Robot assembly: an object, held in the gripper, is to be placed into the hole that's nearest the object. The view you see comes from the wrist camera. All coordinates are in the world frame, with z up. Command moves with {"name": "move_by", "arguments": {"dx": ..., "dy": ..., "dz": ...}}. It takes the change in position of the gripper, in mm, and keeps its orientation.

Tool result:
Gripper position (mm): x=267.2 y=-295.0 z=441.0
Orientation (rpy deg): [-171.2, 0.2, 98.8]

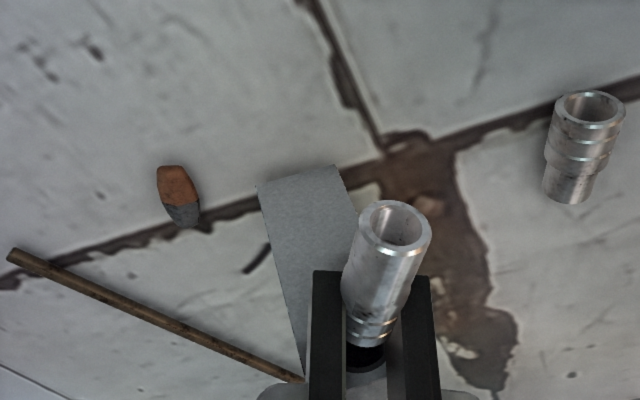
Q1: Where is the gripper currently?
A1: x=267.2 y=-295.0 z=441.0
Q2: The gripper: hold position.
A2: {"name": "move_by", "arguments": {"dx": 0.0, "dy": 0.0, "dz": 0.0}}
